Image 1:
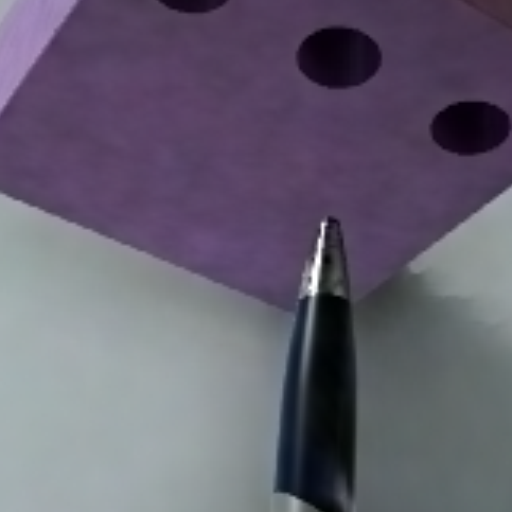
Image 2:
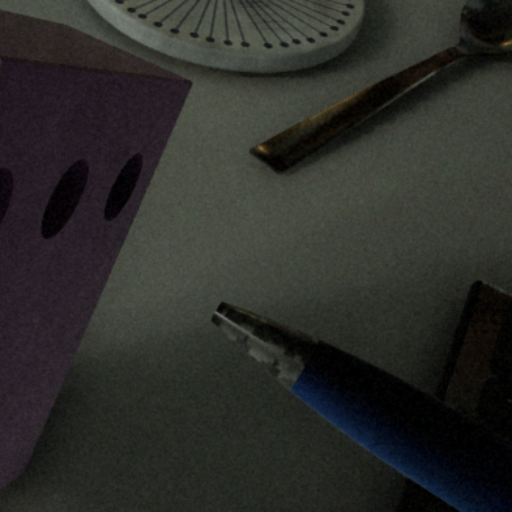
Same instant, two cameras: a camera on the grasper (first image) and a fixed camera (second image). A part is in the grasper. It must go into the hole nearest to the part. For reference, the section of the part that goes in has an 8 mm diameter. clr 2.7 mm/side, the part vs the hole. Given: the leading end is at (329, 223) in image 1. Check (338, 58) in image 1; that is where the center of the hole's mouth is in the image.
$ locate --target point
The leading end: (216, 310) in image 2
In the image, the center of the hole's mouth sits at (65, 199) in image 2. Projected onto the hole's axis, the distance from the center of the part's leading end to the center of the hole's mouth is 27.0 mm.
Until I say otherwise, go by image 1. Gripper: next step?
Swing the part's tail end 5.4° towards the camera, pivoting on its leading end. Move the part 6 mm towards the camera. Then guide it straight in.
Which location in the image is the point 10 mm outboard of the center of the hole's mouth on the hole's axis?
(336, 108)
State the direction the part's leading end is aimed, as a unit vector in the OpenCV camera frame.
[0.06, -0.94, 0.33]
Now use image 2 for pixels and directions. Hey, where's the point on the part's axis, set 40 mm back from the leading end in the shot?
(472, 468)
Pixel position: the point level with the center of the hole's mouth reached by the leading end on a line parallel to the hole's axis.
(60, 228)
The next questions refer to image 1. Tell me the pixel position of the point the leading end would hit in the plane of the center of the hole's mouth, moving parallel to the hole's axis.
(335, 86)
